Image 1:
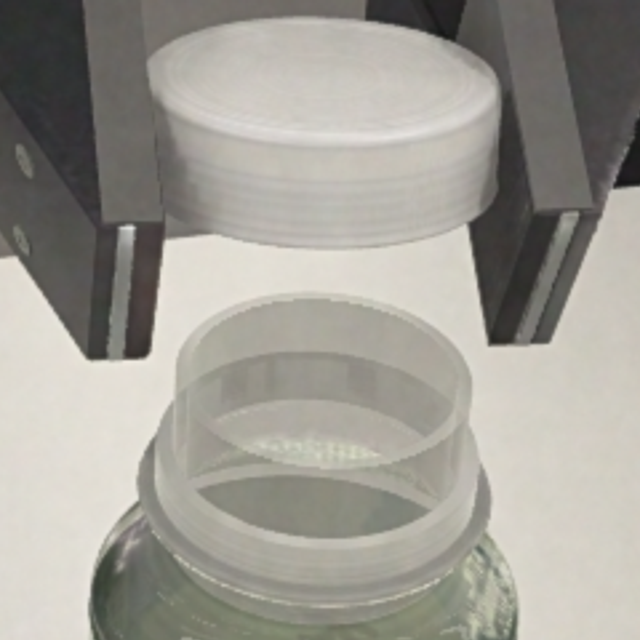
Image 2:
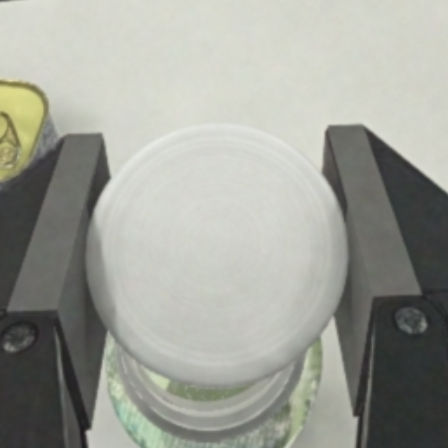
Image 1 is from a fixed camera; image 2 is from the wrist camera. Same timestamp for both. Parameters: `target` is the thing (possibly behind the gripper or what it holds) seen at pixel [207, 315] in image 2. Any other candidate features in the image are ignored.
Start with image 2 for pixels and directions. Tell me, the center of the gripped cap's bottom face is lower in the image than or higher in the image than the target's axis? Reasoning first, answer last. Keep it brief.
Lower end at (219, 256), target at (207, 315)
Gap along the axis ≈ 28.5 mm
Pushed straight on, it lands at (223, 303)
Its miss has a component of 11.1 px up in the image
Scale that way ≈ 5.06 px/mm
Offset = 11.1 / 5.06 = 2.2 mm
Answer: Higher
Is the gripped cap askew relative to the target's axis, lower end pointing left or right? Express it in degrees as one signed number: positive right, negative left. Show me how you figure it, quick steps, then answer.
Lower end at (219, 256)
10 mm back along its center line: (217, 245)
If it were straight, that would be at (217, 234)
The difference has a component of 0.7 px right
At about 6.73 px/mm, that's 0.7 / 6.73 = 0.1 mm
Its top leans asin(0.1 / 10) = 1° that way, so its lower end points left
Answer: -1
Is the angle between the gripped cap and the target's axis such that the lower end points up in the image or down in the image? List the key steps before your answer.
Lower end at (219, 256)
10 mm back along its center line: (217, 245)
If it were straight, that would be at (217, 234)
The difference has a component of 10.7 px down in the image
At about 6.45 px/mm, that's 10.7 / 6.45 = 1.7 mm
Its top leans asin(1.7 / 10) = 10° that way, so its lower end points up in the image
Answer: Up
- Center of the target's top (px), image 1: (324, 376)
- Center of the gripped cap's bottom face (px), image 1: (316, 177)
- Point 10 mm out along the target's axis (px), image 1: (330, 305)
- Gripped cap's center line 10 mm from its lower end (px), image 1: (320, 89)
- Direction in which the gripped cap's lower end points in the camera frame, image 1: [-0.02, 0.87, 0.49]
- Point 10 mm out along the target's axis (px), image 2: (205, 301)
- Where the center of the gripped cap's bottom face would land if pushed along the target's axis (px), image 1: (299, 387)
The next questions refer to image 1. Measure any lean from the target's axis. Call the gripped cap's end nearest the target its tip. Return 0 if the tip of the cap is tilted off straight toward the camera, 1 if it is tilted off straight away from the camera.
0
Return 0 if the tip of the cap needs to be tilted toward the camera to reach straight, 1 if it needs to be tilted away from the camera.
1
